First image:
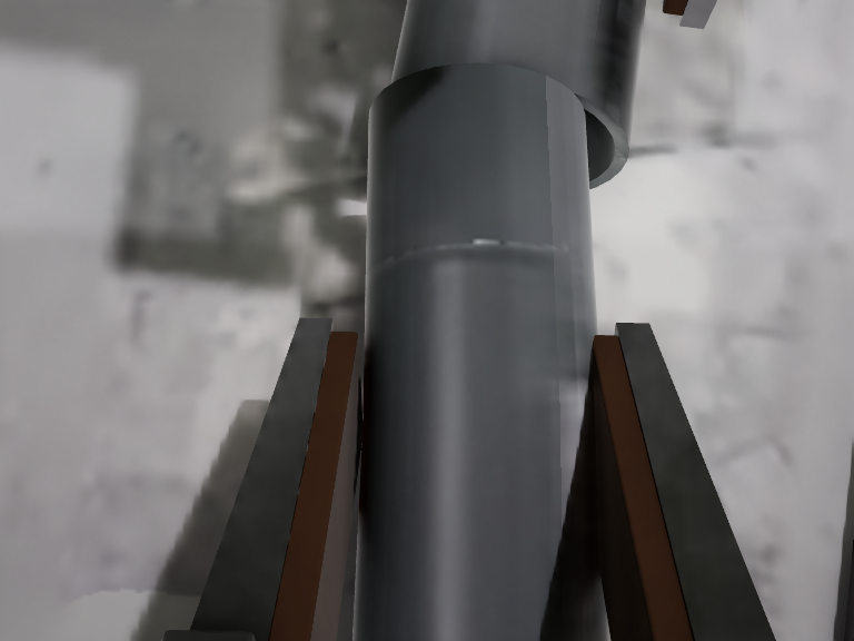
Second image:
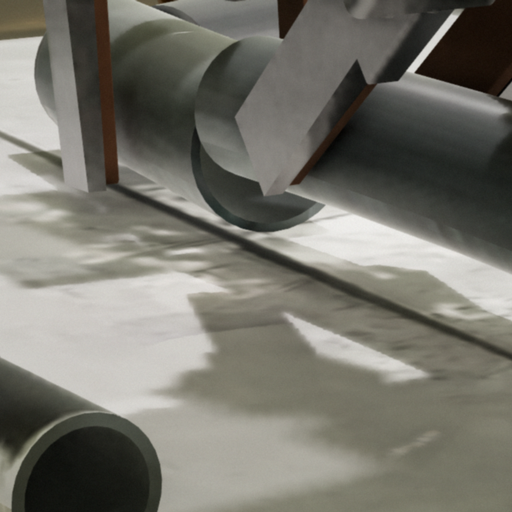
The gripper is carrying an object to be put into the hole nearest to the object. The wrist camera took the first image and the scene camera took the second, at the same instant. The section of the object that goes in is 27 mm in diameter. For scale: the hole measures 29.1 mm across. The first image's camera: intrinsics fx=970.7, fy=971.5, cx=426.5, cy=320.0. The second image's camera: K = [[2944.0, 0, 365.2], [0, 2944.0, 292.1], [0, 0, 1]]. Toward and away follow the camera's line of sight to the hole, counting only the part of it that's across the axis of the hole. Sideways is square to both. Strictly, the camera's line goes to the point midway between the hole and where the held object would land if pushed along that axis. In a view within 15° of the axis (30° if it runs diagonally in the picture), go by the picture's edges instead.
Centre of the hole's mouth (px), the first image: x=504, y=140
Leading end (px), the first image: x=476, y=122
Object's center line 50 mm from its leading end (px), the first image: x=470, y=530
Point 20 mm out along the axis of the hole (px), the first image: x=482, y=279
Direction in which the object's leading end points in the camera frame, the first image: [0.03, -0.95, 0.31]
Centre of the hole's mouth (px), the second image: x=271, y=147
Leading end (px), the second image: x=257, y=106
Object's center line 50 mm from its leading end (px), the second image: x=395, y=151
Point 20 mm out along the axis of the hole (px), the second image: x=310, y=167
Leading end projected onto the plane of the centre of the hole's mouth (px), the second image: x=252, y=103
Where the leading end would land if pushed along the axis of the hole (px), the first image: x=479, y=103
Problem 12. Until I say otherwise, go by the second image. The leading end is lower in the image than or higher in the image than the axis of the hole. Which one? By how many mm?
Higher, 5.7 mm
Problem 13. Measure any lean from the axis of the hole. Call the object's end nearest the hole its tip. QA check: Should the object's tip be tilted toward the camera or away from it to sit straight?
The tip should be tilted 7° away from the camera.
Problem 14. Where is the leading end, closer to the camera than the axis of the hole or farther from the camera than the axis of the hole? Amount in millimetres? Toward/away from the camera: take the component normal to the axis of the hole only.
Closer, 7.6 mm
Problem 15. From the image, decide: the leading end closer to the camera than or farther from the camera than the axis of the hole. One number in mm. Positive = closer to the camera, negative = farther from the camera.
7.6
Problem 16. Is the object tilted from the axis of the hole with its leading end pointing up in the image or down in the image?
Down
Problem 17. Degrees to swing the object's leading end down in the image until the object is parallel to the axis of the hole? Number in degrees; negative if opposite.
-4
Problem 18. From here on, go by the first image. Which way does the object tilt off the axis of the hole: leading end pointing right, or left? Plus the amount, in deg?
Left, 8°
